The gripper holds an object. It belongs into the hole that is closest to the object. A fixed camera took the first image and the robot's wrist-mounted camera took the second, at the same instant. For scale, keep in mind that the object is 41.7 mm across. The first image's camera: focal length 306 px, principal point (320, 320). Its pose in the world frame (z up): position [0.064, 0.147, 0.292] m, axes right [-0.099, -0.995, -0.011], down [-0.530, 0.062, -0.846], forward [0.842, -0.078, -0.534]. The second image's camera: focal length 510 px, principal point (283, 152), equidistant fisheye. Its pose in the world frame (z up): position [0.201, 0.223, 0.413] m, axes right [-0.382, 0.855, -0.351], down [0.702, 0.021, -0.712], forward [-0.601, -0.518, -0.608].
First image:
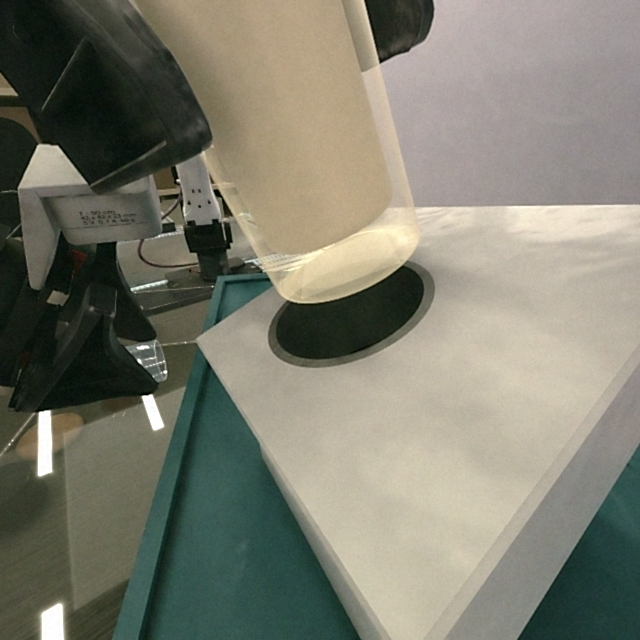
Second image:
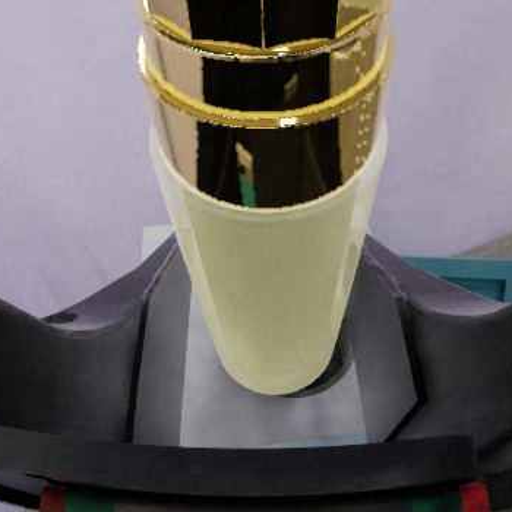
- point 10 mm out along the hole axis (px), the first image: (332, 273)
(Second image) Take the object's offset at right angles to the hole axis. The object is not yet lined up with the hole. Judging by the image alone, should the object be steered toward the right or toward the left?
Toward the right
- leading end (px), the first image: (345, 260)
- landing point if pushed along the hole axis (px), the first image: (355, 286)
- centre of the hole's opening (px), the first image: (344, 303)
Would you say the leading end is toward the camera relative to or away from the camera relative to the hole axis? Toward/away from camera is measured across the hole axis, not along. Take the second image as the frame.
toward
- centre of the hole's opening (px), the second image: (294, 337)
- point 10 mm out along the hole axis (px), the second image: (294, 327)
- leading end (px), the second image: (275, 340)
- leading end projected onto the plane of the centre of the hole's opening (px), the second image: (275, 348)
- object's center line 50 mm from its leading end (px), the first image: (256, 40)
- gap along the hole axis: 9.1 mm
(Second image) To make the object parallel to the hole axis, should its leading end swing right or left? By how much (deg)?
right, 1 degree
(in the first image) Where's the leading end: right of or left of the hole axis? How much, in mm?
right, 4.6 mm
